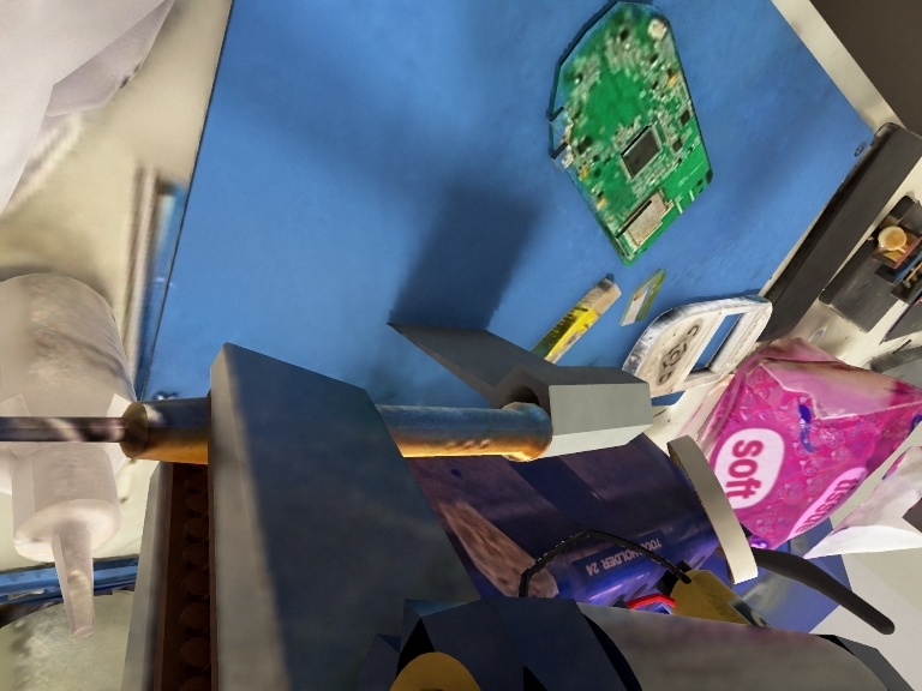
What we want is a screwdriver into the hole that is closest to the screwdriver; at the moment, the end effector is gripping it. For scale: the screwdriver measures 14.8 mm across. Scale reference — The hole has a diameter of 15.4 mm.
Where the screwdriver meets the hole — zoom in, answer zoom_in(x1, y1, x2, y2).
zoom_in(300, 290, 650, 640)
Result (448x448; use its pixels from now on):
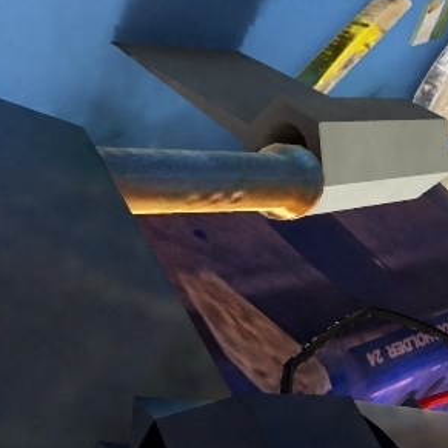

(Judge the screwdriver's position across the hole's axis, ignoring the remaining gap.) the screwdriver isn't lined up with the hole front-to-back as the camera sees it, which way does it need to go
back, away from the camera

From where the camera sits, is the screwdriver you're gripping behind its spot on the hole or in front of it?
In front

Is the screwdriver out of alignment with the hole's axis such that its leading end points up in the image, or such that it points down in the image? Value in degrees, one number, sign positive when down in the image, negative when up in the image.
3.3

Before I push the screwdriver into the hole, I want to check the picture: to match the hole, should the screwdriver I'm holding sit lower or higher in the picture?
higher

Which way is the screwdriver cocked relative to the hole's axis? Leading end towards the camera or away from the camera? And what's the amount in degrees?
away, 13.6°

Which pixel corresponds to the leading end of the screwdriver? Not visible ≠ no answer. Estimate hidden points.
[293, 181]

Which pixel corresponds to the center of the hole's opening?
[280, 157]

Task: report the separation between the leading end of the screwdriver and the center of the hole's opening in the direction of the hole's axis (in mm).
2 mm

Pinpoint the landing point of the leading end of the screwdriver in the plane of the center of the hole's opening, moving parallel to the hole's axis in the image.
[301, 180]

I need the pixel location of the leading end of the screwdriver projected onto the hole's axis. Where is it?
[273, 157]
